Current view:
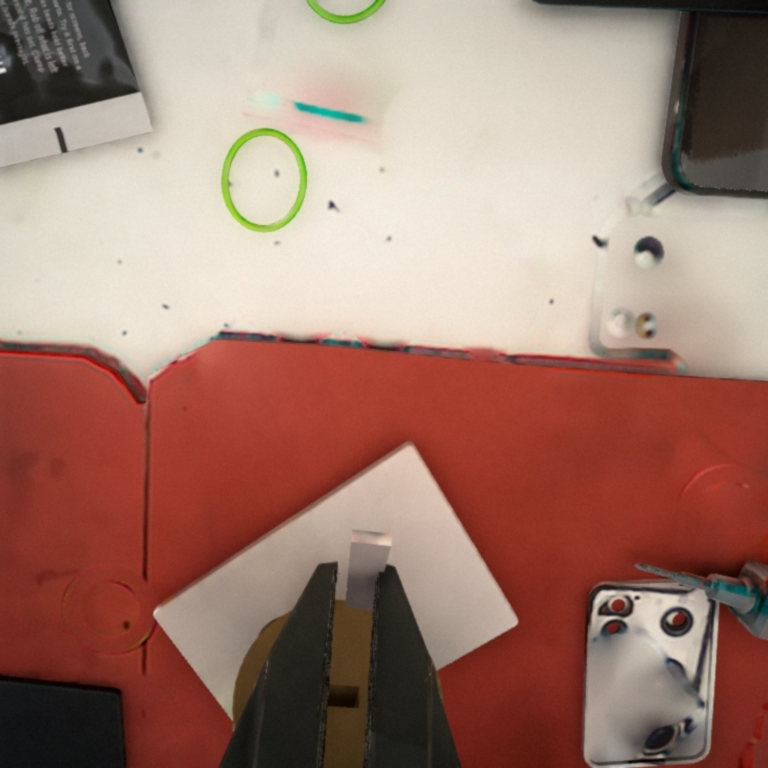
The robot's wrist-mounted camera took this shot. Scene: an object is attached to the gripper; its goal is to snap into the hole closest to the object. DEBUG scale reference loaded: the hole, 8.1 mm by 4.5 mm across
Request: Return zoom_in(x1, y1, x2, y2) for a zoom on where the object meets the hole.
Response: zoom_in(230, 450, 510, 730)
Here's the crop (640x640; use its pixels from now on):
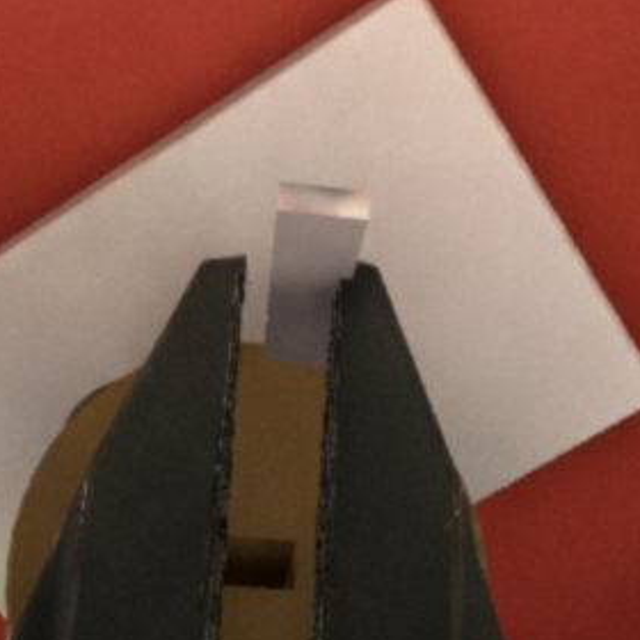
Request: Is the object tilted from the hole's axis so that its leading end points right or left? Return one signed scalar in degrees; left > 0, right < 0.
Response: -0.4
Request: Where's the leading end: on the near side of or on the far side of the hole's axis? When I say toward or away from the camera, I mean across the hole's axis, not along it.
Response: Far side
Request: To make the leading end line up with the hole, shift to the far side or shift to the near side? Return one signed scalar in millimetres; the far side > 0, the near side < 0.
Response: -4.1
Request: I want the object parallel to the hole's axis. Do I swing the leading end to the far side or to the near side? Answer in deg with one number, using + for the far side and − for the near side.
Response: -9.4
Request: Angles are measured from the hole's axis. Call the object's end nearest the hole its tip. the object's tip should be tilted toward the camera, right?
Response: yes
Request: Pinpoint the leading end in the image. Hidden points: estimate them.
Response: [298, 355]
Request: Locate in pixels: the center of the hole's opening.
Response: [252, 562]
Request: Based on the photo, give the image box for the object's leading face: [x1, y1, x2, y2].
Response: [268, 341, 328, 369]
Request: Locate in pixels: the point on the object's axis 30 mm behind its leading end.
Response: [329, 206]
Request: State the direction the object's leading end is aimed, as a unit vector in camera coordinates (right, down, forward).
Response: [-0.09, 0.58, 0.81]
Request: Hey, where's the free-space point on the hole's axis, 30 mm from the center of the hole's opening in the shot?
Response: [286, 417]
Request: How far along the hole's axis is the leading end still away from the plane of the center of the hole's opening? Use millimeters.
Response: 32.4 mm
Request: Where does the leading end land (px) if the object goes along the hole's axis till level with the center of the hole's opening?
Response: [260, 518]
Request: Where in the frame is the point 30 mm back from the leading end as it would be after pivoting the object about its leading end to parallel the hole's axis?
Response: [348, 142]
